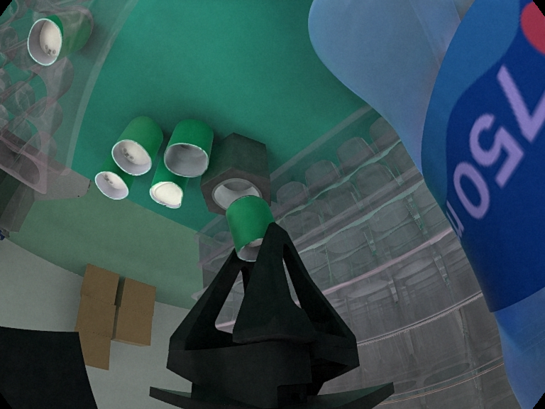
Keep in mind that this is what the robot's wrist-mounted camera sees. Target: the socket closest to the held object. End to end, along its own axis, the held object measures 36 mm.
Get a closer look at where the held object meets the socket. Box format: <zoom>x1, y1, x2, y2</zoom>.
<zoom>190, 170, 290, 270</zoom>
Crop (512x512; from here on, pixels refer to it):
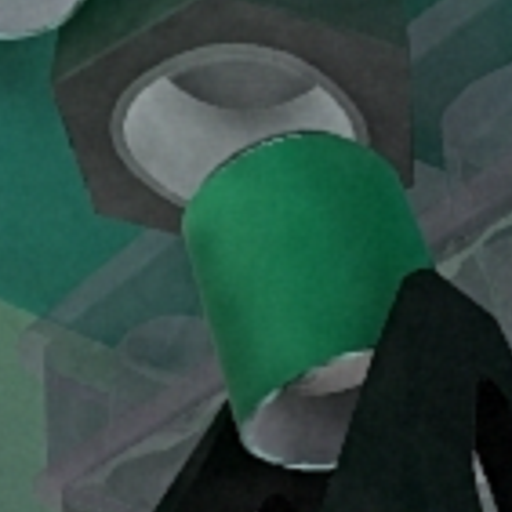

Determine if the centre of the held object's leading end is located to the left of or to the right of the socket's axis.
right

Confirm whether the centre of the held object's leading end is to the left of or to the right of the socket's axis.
right

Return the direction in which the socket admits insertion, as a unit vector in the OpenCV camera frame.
[-0.10, -0.76, 0.64]

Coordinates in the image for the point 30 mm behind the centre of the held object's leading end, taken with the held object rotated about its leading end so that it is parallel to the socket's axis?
(293, 376)

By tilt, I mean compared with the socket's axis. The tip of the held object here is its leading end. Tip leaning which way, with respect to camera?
Toward the camera.

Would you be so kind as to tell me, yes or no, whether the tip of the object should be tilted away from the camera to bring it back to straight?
Yes

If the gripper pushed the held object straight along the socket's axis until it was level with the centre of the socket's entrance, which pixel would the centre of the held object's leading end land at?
(284, 143)

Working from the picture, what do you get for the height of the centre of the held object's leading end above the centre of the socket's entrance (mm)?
7.7 mm

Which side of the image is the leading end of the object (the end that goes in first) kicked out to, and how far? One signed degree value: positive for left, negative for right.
14°

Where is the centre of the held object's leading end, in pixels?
(285, 185)

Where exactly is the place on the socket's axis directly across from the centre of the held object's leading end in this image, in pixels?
(240, 182)

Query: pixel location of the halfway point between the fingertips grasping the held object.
(360, 353)

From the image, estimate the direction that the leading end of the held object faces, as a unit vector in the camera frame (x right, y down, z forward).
[-0.33, -0.76, 0.56]

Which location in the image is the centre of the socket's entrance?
(240, 139)
